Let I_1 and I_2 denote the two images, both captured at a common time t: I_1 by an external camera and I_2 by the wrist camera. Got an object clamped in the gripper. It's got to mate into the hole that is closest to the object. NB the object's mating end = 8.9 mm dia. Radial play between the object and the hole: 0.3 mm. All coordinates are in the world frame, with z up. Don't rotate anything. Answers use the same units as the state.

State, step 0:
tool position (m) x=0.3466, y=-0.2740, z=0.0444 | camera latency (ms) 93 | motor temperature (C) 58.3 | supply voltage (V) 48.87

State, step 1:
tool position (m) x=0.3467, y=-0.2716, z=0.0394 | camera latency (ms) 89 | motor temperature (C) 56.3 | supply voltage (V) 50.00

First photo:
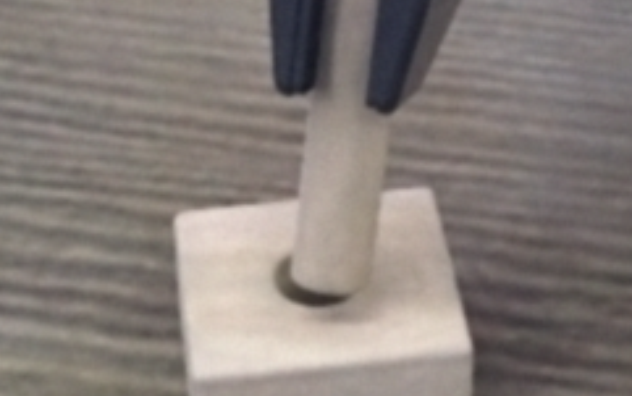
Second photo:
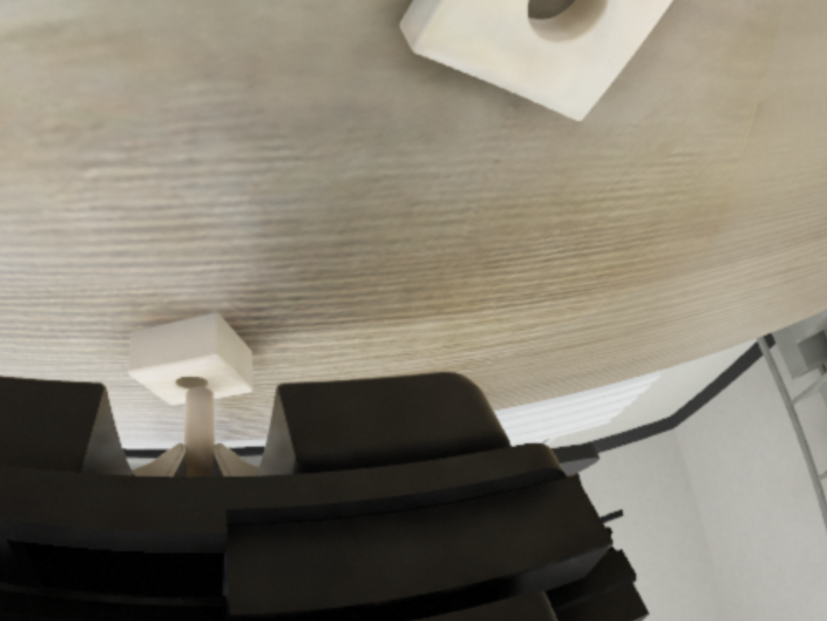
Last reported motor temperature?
56.3 C
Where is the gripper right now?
x=0.3467, y=-0.2716, z=0.0394
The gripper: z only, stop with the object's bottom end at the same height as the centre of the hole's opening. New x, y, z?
x=0.3467, y=-0.2716, z=0.0370
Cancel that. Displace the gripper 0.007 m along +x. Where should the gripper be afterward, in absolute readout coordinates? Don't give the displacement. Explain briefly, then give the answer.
Now at x=0.3467, y=-0.2716, z=0.0394
Move by x=0.0070, y=0.0000, z=0.0000
x: 0.3467 + 0.0070 = 0.3537
y: -0.2716 + 0.0000 = -0.2716
z: 0.0394 + 0.0000 = 0.0394
Final answer: x=0.3537, y=-0.2716, z=0.0394
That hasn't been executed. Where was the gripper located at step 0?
x=0.3466, y=-0.2740, z=0.0444
